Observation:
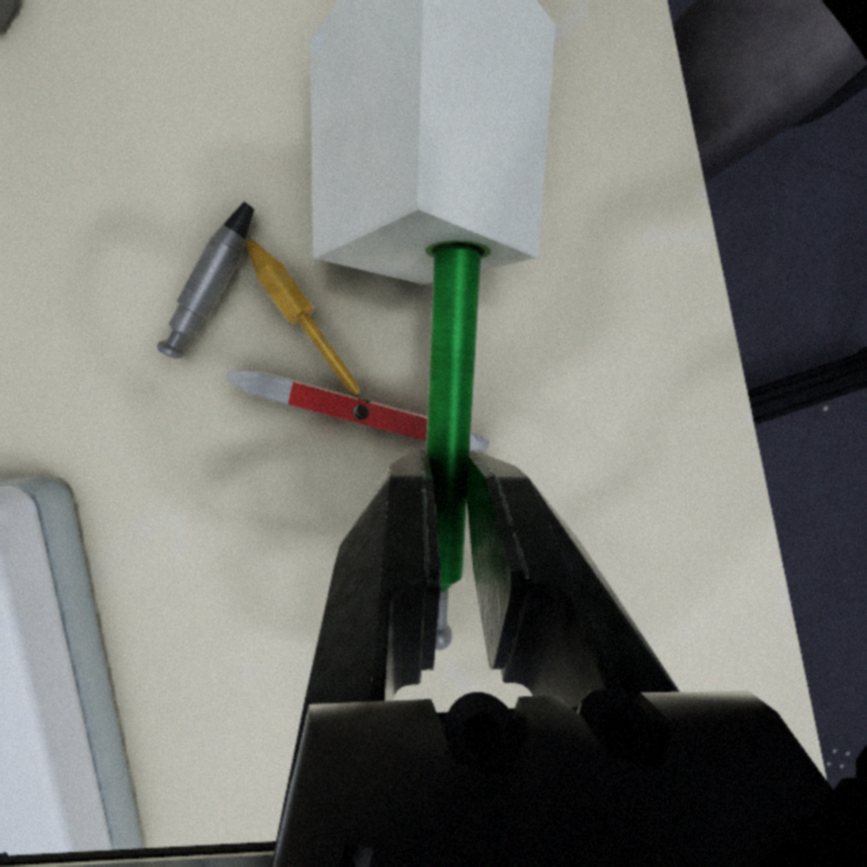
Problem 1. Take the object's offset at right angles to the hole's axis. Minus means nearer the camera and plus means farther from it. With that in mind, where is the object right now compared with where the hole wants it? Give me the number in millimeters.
-2.6 mm
